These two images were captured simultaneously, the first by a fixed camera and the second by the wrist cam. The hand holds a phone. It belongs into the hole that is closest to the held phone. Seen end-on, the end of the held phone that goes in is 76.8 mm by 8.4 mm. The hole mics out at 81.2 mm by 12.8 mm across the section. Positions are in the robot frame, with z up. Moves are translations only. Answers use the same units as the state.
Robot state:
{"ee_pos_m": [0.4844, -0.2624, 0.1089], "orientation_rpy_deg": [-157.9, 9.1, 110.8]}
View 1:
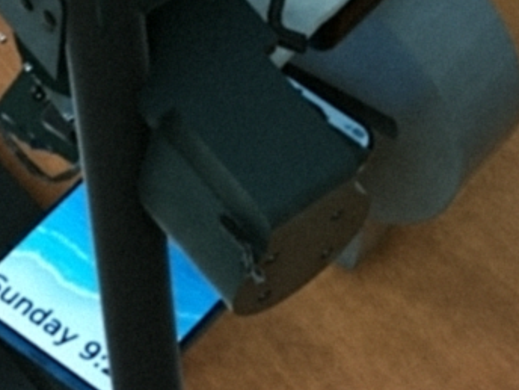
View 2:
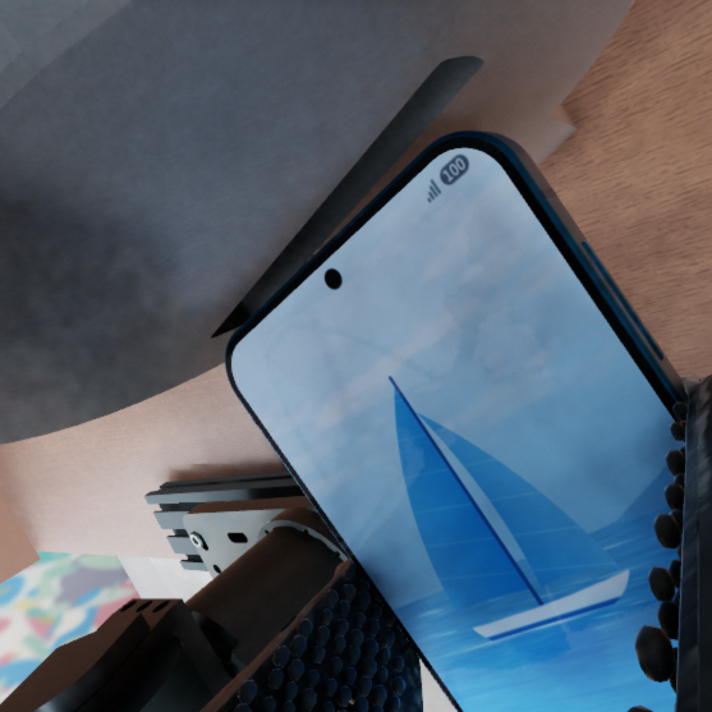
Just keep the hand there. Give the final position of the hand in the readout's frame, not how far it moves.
[0.4844, -0.2624, 0.1089]
